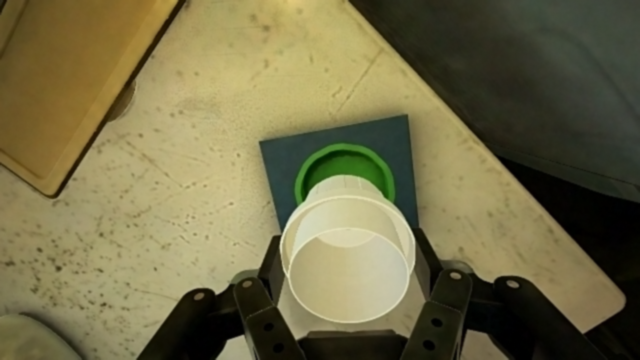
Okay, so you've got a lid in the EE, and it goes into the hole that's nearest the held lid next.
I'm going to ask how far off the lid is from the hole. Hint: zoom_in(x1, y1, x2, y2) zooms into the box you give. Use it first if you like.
zoom_in(230, 130, 450, 350)
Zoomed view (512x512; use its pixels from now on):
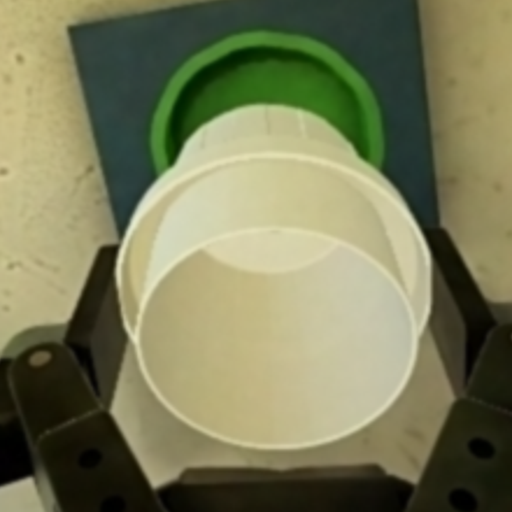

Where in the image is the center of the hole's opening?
(265, 146)

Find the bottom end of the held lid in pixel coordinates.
(266, 192)

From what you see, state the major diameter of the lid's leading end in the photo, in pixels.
195

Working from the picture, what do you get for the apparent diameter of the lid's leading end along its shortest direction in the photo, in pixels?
169

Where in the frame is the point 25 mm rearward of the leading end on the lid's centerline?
(269, 239)

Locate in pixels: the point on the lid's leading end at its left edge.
(170, 195)

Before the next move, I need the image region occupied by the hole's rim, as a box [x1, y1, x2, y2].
[164, 46, 369, 239]

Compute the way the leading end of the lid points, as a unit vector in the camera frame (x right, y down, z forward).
[0.06, -0.38, 0.92]

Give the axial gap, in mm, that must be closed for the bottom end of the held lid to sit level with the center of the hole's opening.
4.9 mm

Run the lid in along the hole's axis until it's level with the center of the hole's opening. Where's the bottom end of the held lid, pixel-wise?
(266, 186)

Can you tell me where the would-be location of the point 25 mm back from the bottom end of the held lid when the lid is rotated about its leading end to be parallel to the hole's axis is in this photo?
(267, 230)

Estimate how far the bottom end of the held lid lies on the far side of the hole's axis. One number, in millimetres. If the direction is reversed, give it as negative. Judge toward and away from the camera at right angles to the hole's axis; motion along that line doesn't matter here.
12.7

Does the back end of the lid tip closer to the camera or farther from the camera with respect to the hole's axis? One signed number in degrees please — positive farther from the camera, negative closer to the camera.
6

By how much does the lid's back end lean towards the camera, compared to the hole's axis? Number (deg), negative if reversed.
-6
